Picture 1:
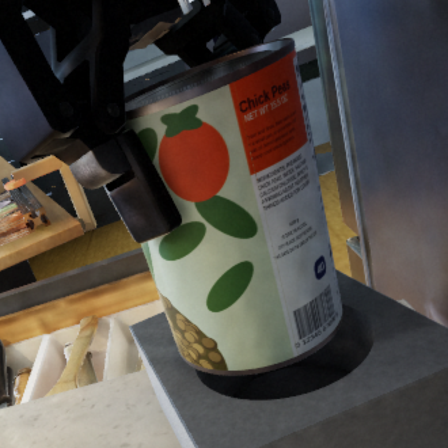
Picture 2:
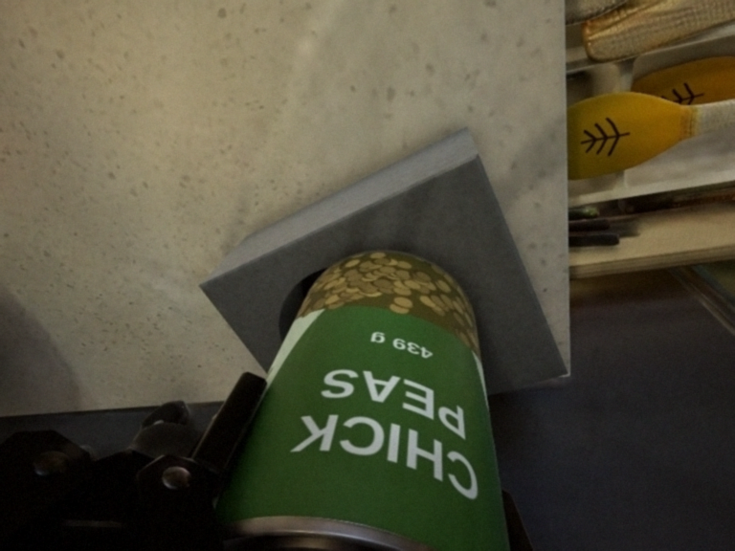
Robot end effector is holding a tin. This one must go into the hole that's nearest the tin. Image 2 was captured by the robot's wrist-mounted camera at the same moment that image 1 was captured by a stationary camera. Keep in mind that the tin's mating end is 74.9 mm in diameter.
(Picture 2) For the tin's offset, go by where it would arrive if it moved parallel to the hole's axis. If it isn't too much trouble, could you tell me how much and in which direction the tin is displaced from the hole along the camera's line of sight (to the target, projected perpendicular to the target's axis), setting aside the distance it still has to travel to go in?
11.9 mm toward the camera
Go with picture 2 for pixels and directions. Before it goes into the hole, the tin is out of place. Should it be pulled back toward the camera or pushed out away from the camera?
Pushed out
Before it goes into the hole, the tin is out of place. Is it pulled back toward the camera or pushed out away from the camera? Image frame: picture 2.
Pulled back
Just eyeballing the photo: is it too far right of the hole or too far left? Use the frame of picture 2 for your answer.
It's too far right.
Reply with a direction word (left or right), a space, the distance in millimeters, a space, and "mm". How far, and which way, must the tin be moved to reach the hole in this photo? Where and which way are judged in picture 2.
left 11.2 mm
